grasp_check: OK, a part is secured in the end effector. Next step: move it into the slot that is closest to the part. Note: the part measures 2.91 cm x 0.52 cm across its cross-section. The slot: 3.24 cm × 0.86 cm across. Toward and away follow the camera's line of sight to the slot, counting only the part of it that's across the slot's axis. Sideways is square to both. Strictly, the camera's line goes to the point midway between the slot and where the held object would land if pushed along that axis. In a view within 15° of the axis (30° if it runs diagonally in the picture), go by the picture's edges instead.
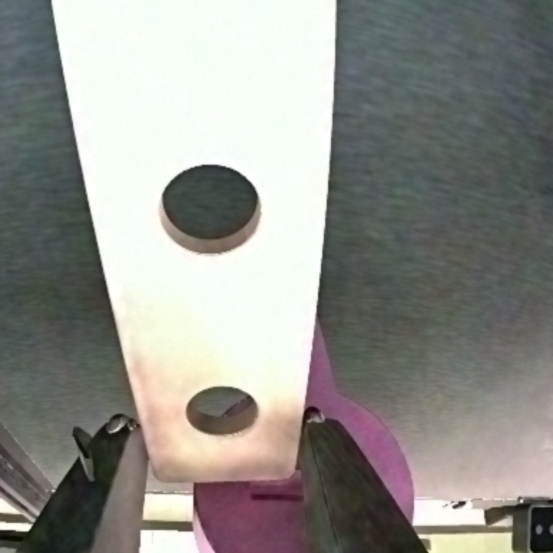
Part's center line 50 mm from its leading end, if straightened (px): (256, 322)
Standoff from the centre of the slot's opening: 20.3 mm
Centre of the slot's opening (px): (311, 485)
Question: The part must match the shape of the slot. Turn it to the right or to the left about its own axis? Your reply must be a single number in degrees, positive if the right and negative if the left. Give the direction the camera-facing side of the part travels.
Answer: -2
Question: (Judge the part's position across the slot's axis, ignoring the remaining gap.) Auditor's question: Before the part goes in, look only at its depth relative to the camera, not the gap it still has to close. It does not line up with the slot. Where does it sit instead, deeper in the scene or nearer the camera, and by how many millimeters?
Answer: Nearer the camera, 15.3 mm
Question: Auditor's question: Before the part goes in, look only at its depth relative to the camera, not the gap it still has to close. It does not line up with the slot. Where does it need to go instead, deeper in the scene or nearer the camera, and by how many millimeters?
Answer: Deeper in the scene, 15.3 mm
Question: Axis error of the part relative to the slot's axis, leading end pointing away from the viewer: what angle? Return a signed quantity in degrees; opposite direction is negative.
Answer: -11
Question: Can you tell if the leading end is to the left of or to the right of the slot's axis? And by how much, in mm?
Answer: Left, 19.5 mm
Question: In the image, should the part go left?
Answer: No
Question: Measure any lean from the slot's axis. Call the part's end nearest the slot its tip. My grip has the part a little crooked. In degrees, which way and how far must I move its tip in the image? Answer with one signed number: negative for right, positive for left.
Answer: 13°
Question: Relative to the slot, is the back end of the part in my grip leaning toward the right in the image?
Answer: No
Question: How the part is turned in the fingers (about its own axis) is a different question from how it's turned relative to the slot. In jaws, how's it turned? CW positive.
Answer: -2°
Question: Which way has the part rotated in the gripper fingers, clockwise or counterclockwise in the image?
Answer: Counterclockwise
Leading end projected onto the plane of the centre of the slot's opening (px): (218, 499)
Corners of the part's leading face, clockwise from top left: (160, 465), (289, 460), (291, 479), (158, 484)
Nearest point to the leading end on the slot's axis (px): (333, 456)
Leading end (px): (224, 472)
